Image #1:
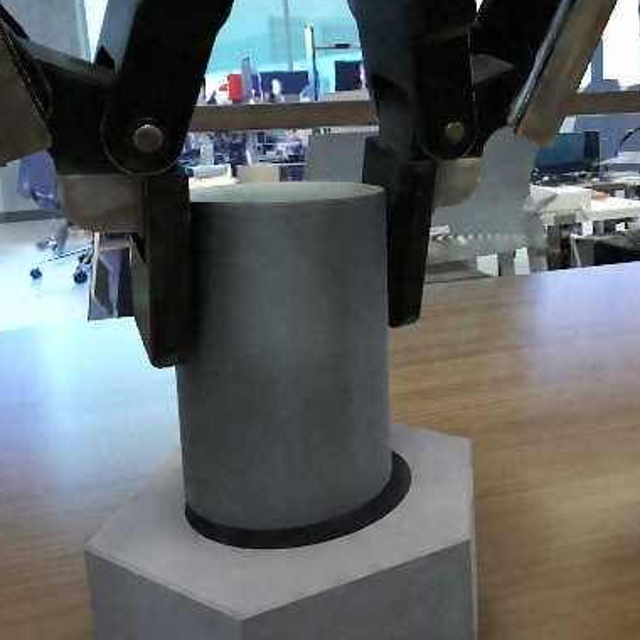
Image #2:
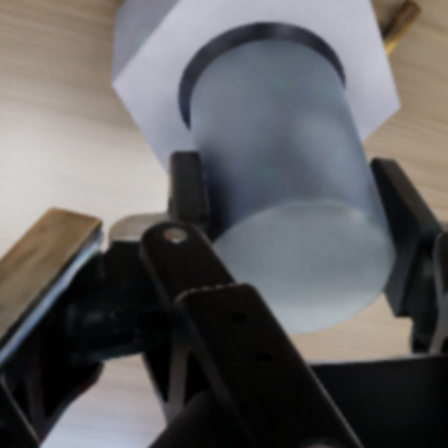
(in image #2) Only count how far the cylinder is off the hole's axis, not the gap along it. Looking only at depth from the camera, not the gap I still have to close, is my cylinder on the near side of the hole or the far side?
It's on the far side.
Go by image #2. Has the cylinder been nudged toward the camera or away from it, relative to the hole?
Away from it
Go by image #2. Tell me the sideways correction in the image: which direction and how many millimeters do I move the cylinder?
Left, 0.6 mm
